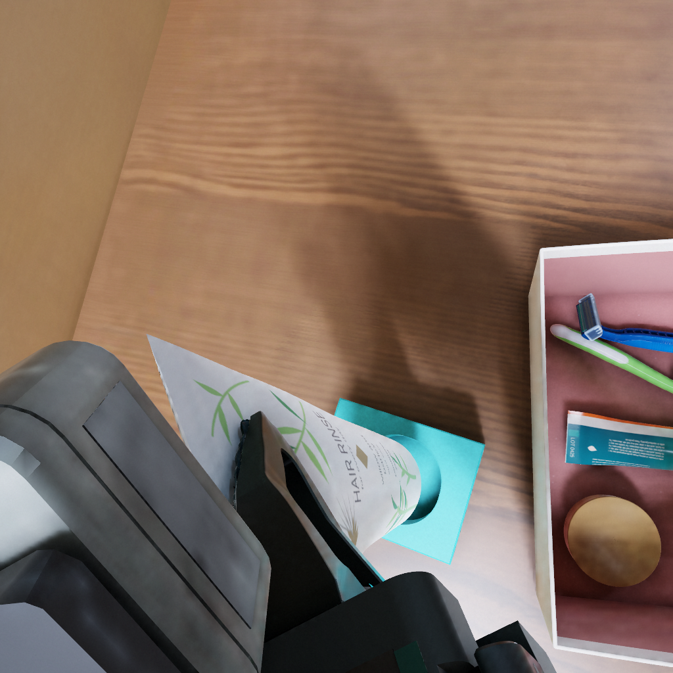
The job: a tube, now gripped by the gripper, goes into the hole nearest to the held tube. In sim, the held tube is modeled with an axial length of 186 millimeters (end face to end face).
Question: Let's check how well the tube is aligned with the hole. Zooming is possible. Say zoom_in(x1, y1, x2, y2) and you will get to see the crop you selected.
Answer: zoom_in(310, 360, 550, 600)
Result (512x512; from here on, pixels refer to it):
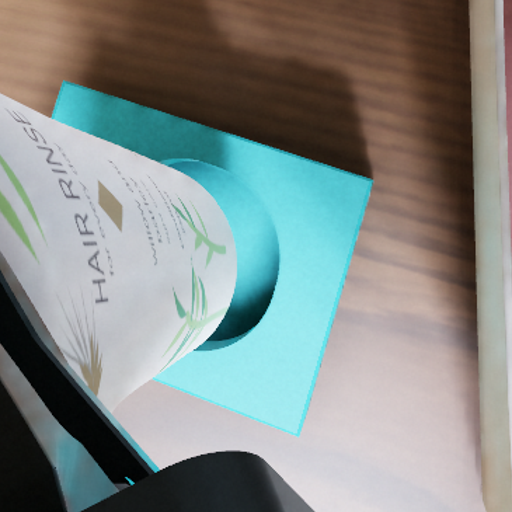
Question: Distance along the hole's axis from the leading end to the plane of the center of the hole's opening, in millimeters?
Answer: Unclear when looking along the axis: probably 27 to 62 mm. A look from the side would help.
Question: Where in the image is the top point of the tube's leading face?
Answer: (142, 164)
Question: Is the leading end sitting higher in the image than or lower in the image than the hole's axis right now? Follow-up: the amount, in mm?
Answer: lower, 1 mm
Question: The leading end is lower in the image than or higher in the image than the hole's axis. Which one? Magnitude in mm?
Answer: lower, 1 mm
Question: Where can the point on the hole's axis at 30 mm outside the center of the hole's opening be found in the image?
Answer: (170, 259)
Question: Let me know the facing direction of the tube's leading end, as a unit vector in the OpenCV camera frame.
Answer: [0.29, 0.26, 0.92]
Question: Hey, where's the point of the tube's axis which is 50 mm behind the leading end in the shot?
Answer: (89, 257)
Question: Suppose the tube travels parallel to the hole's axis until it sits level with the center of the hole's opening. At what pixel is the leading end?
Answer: (164, 255)
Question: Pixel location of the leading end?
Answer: (142, 261)
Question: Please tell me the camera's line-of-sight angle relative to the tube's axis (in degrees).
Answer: 13°
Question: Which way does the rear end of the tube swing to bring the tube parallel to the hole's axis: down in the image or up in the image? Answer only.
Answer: down
